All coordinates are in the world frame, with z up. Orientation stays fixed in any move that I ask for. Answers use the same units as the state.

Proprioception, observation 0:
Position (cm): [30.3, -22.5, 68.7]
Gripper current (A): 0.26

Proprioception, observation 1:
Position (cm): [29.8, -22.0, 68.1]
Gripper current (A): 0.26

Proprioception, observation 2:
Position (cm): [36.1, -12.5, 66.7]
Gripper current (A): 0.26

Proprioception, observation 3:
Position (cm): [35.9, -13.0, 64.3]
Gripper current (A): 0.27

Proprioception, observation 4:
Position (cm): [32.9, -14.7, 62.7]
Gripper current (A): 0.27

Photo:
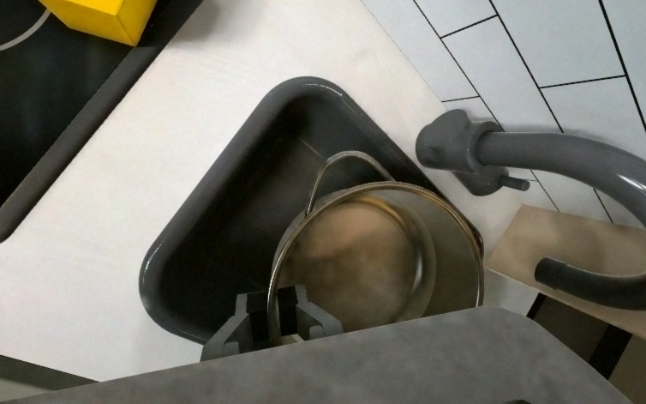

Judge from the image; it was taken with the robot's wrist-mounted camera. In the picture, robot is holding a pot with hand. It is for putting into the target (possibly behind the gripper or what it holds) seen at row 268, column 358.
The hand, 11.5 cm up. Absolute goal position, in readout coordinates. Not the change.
[32.9, -14.7, 74.2]
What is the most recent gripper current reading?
0.27 A
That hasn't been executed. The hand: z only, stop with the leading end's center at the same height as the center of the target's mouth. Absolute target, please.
[32.9, -14.7, 61.8]
